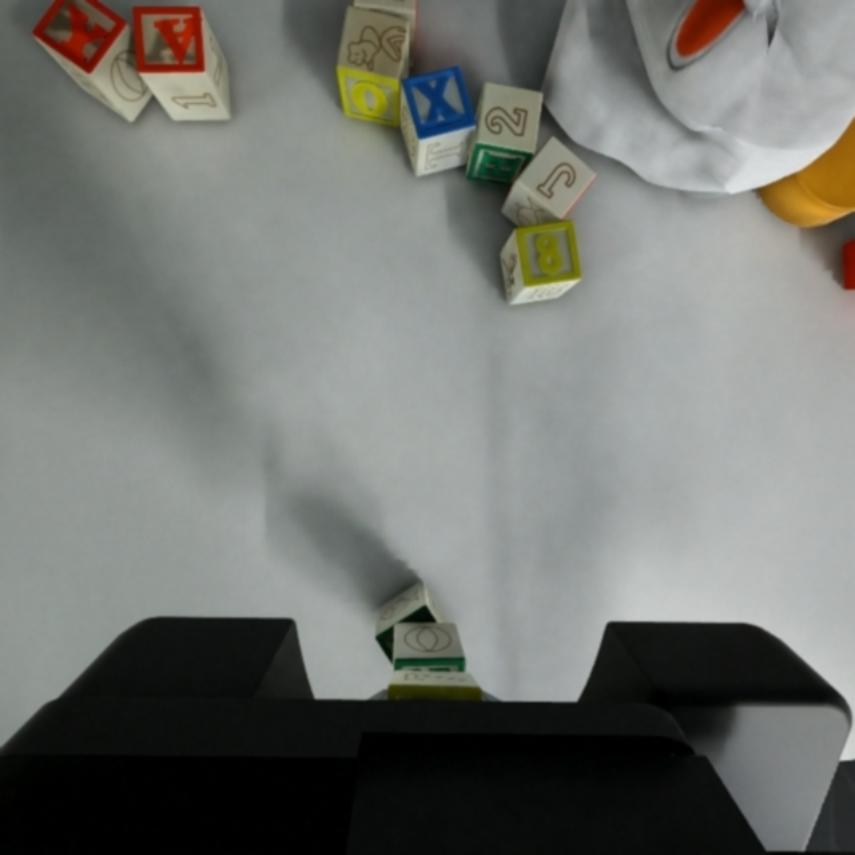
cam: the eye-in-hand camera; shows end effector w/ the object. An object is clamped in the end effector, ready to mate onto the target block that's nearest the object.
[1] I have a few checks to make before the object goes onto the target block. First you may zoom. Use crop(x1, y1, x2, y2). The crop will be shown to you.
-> crop(300, 580, 540, 820)
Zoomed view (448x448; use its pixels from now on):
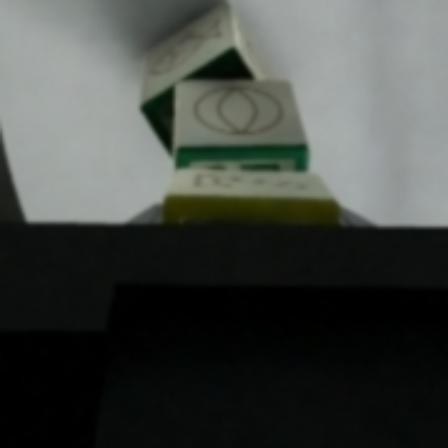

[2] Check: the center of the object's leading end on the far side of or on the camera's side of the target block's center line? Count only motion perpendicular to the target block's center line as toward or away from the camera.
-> camera's side

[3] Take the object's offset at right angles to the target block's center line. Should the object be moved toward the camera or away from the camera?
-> away from the camera

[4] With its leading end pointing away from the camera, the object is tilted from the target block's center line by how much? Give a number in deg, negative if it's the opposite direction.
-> +25
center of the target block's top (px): (241, 213)
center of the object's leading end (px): (245, 257)
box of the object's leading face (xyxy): [164, 167, 323, 356]
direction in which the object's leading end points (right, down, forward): [-0.01, 0.40, 0.91]
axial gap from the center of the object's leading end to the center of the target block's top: 18.7 mm
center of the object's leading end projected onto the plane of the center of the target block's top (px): (238, 194)
